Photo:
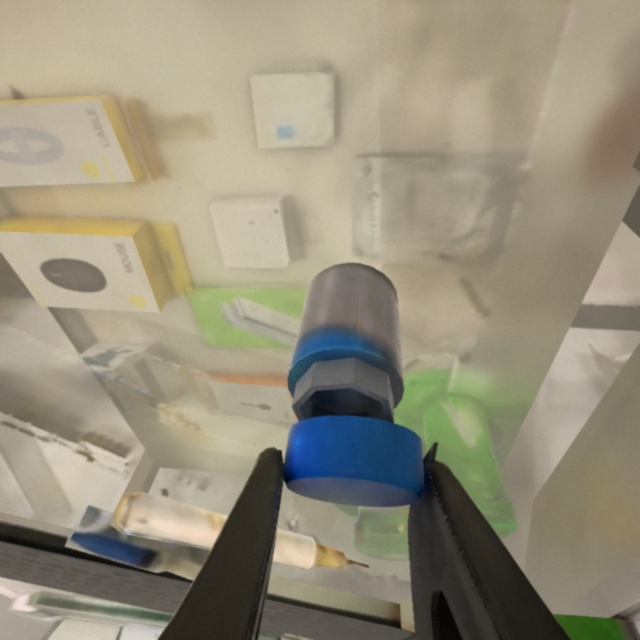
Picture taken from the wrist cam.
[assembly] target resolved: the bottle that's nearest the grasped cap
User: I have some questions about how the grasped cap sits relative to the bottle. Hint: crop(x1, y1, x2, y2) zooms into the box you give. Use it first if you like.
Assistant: crop(210, 290, 430, 510)
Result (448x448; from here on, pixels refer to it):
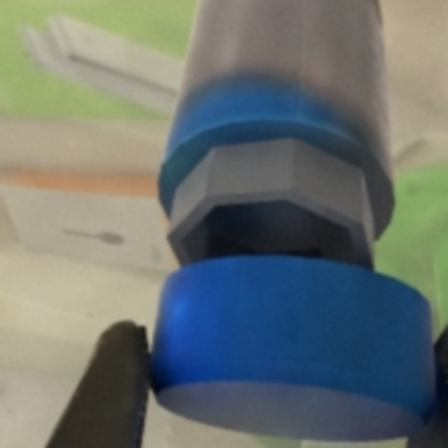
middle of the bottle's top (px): x=270, y=256
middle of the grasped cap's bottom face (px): x=293, y=305
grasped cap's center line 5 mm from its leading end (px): x=290, y=359
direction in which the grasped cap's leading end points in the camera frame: [0.10, -0.82, 0.57]
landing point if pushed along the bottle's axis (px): x=295, y=272
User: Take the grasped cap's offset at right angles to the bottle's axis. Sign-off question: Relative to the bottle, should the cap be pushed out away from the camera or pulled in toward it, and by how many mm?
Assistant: In toward the camera, 2.4 mm
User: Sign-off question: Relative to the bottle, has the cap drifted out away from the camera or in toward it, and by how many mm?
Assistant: Out away from the camera, 2.4 mm
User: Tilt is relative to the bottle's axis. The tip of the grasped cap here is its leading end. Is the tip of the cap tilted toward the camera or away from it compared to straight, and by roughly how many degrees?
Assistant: Toward the camera, 14°
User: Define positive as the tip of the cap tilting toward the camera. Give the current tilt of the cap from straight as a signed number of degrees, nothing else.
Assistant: 14
